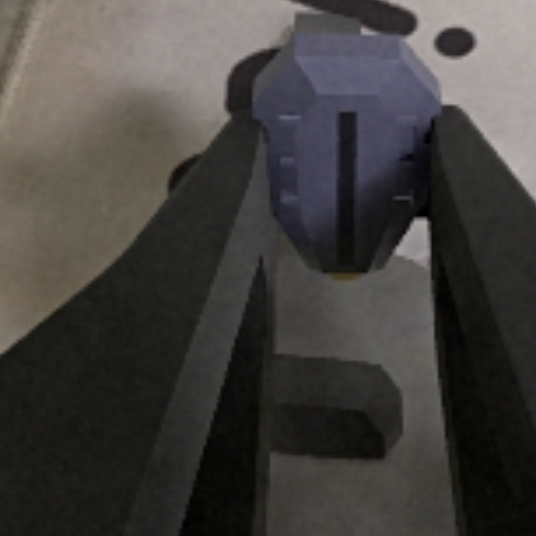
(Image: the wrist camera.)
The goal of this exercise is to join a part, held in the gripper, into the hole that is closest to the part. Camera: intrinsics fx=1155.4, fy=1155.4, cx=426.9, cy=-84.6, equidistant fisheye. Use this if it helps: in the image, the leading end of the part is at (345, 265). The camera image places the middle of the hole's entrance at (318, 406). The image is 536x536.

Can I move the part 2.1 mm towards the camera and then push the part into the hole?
Not yet. That move goes the wrong way. Tilt the part's rear end 9.9 degrees right and 7.6 degrees towards the camera, pivoting on its leading end. Shift the part 2.1 mm away from the camera. Then guide it straight in.
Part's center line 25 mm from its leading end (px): (347, 77)
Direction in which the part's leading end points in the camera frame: [-0.05, 0.89, 0.45]
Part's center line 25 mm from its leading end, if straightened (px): (385, 107)
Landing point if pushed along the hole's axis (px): (305, 416)
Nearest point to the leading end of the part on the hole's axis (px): (359, 253)
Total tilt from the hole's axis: 12.5 degrees
